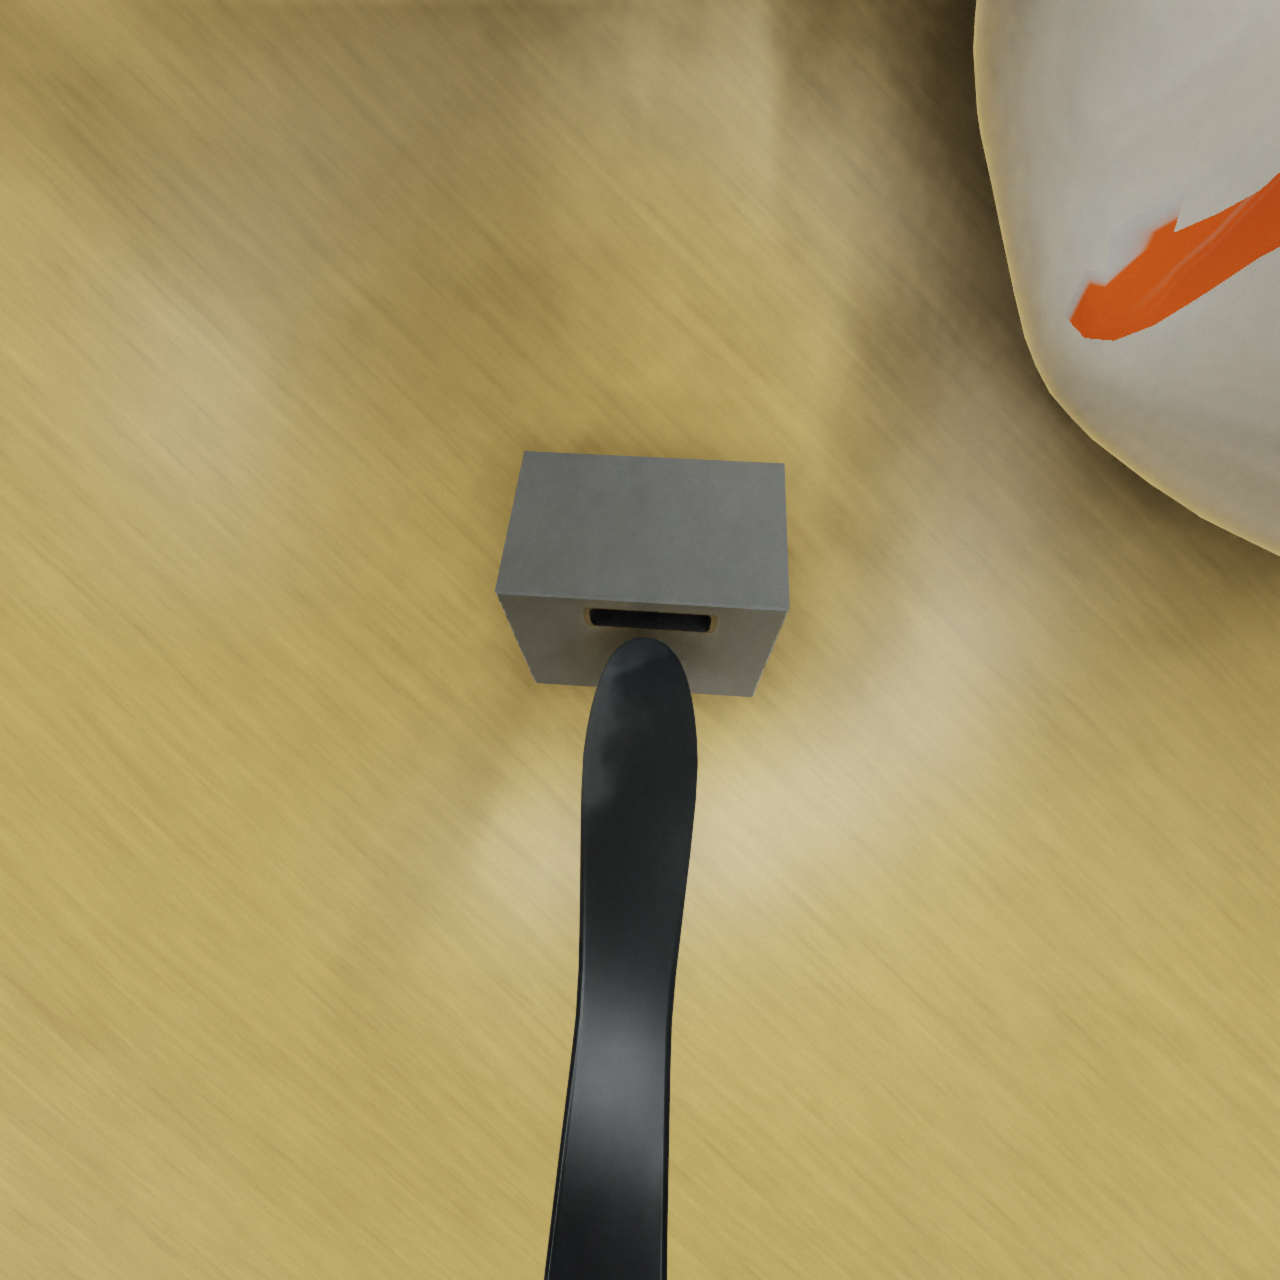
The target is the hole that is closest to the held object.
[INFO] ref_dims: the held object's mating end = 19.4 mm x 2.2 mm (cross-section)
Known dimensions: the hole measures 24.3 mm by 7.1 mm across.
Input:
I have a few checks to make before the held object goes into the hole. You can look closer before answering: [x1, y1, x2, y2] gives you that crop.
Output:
[370, 500, 920, 1050]
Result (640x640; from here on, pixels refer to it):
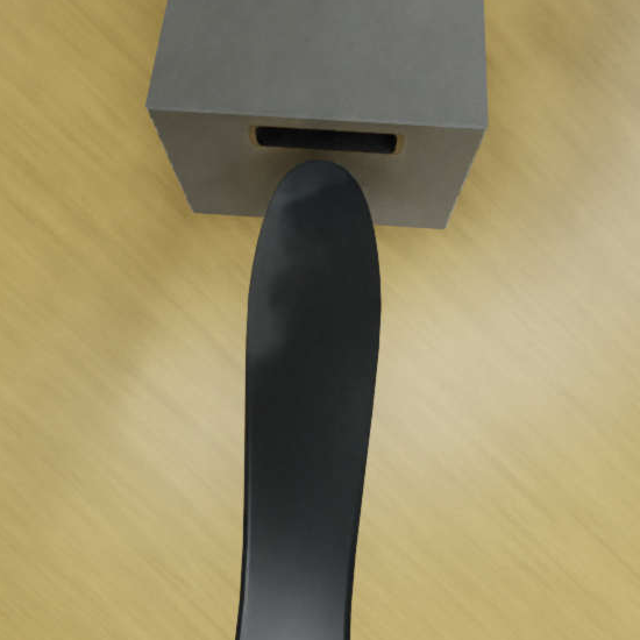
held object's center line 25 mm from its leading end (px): [313, 301]
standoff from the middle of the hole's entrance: 0.004 m
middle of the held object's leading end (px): [322, 162]
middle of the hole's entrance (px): [325, 140]
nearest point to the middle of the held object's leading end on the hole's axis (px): [324, 163]

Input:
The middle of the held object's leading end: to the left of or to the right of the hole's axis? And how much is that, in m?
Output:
0.000 m
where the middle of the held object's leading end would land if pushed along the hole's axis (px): [324, 138]
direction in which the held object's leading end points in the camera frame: [0.06, -0.84, 0.55]

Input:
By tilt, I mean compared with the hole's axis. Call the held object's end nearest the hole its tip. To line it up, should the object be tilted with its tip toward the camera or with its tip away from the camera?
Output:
Tilt it 7.0° with its tip toward the camera.

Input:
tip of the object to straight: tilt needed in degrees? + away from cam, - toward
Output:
-7.0°

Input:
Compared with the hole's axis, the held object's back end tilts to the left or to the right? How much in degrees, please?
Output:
0.8° right

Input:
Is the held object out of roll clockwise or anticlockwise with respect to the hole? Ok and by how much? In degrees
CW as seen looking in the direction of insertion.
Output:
6.6° clockwise

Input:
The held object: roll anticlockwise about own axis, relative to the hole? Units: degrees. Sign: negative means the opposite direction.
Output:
-6.6
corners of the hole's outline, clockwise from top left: [253, 125], [398, 134], [394, 154], [257, 145]
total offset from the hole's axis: 0.001 m
